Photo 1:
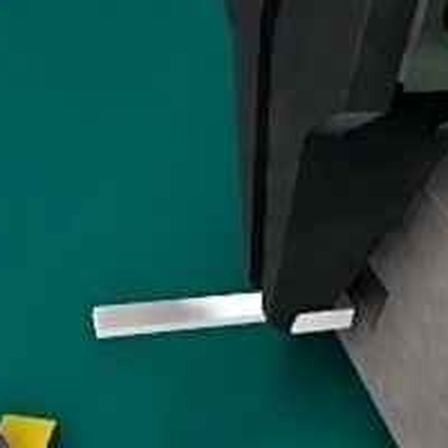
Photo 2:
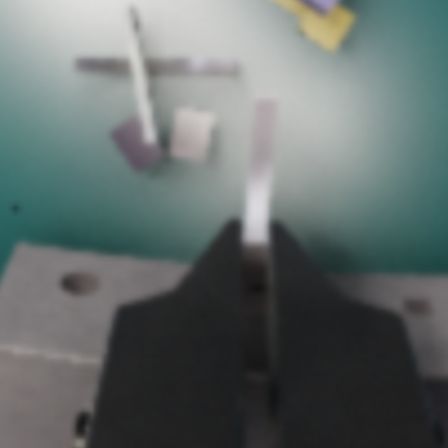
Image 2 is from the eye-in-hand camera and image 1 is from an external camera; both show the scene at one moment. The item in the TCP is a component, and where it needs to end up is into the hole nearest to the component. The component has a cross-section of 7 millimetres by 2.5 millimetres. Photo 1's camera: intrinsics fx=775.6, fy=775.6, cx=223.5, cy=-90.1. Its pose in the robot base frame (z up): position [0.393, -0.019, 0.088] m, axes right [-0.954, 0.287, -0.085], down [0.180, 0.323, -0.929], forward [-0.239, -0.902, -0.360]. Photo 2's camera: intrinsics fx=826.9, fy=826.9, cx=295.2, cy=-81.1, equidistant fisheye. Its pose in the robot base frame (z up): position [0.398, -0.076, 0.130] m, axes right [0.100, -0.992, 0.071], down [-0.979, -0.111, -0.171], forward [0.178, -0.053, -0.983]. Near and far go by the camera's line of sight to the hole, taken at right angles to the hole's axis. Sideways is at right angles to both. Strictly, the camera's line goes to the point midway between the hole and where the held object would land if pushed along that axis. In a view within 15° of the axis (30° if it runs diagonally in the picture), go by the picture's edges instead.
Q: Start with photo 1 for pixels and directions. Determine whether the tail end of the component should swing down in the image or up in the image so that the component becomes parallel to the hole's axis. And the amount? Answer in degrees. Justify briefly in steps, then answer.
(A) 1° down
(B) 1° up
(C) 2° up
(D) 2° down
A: Leading end at [338, 294]
20 mm back along its center line: [172, 309]
If it were straight, that would be at [173, 301]
The difference has a component of 8.2 px down in the image
At about 10.67 px/mm, that's 8.2 / 10.67 = 0.8 mm
Its tail end leans asin(0.8 / 20) = 2° that way, so its leading end points up in the image
Answer: C
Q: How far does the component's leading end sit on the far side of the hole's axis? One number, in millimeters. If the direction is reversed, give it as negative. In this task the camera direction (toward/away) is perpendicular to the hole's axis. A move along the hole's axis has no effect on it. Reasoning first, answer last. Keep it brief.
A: Photo 1: leading end at [338, 294], hole at [359, 280]
Photo 2: leading end at [251, 280], hole at [250, 300]
Let g be the gap along the axis, d the offset away from photo 1's camera, and s the offset downward in photo 1
s ≈ 1.4 mm
In photo 1 it looks 2.6 mm out along the axis: 0.84 g + 0.54 d = 2.6
In photo 2 it looks -0.1 mm across the axis (right is positive): 0.69 d - 0.72 s = -0.1
Solving: g = 2.2 mm, d = 1.3 mm
Answer: +1.3
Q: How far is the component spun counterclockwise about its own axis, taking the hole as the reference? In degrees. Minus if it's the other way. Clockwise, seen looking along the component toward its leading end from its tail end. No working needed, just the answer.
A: +1
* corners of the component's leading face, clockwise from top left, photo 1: [327, 263], [355, 308], [349, 327], [322, 280]
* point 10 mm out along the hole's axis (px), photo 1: [282, 282]
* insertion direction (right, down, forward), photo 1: [0.92, 0.15, 0.37]
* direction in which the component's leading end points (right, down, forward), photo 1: [0.93, 0.10, 0.36]
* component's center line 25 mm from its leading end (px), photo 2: [265, 119]
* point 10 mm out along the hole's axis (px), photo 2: [255, 242]
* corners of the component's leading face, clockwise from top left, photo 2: [226, 274], [275, 277], [276, 286], [226, 283]
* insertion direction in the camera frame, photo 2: [-0.10, 0.98, 0.18]
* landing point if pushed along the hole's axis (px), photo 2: [250, 292]
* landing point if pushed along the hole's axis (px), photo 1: [354, 293]
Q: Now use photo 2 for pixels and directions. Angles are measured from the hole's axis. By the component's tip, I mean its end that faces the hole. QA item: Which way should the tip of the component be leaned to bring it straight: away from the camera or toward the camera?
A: The tip should be leaned 3° away from the camera.
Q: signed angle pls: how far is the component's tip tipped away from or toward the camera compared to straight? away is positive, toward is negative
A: -3°
